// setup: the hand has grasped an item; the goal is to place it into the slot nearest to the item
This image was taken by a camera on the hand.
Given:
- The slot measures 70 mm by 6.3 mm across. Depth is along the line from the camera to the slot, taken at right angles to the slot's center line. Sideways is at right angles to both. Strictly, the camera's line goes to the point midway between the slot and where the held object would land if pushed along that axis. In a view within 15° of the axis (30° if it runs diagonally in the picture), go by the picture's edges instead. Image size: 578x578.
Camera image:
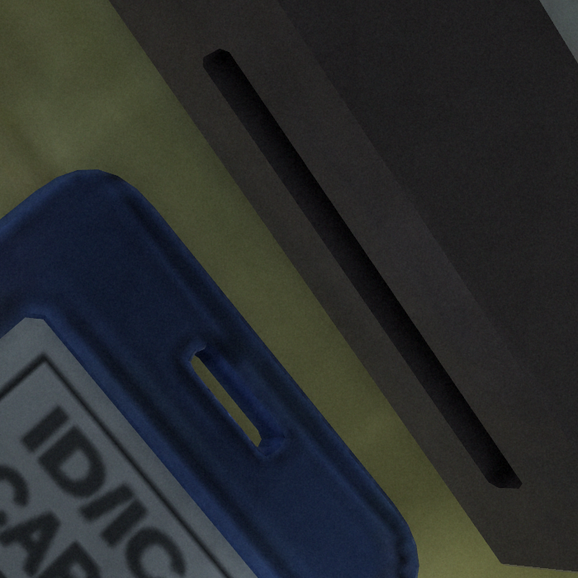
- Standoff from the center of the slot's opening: 16 mm
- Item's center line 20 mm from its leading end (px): x=159, y=467
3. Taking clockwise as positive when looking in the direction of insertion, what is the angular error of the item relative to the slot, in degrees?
-7°
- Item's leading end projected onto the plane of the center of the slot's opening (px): x=345, y=283
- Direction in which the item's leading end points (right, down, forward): [0.68, -0.61, 0.40]
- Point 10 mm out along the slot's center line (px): x=319, y=329
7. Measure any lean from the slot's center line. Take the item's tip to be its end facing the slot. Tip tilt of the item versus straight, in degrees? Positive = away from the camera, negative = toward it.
-4°
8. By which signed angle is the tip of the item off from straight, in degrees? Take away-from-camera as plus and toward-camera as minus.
-4°
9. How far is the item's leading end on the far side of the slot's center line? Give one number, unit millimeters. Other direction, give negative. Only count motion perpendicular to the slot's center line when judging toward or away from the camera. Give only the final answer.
+4
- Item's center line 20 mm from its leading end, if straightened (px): x=164, y=467
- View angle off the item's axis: 66°
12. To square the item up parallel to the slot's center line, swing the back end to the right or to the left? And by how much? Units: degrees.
1° right
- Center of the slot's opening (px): x=366, y=280
